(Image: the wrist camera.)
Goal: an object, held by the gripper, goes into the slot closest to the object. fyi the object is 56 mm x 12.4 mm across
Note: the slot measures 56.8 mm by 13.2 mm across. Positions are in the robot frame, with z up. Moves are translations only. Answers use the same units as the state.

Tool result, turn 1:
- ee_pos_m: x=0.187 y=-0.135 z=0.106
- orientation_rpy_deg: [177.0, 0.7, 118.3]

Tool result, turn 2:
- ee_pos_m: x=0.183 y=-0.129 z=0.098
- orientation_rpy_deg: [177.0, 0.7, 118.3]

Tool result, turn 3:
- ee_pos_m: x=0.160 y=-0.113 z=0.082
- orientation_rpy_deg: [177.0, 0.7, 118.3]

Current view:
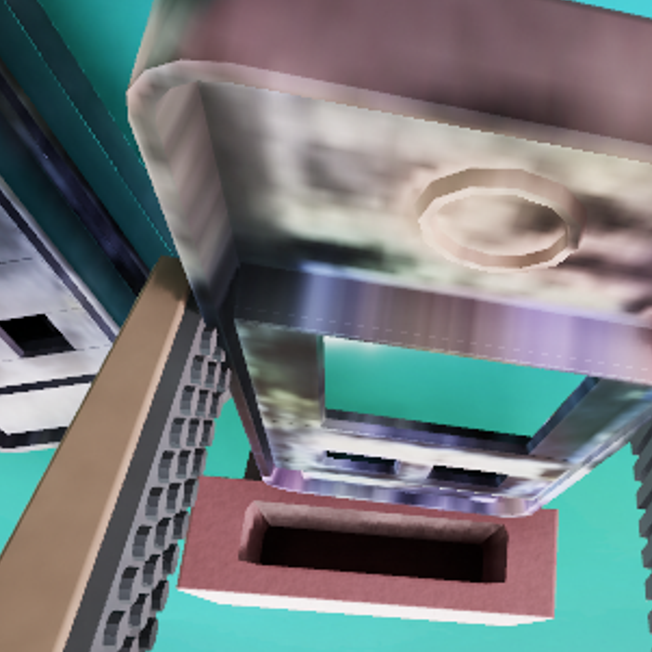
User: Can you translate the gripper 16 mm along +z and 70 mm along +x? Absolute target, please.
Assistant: x=0.230 y=-0.113 z=0.098
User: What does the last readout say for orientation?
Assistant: [177.0, 0.7, 118.3]
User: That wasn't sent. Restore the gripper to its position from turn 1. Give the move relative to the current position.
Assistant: x=0.027 y=-0.022 z=0.024
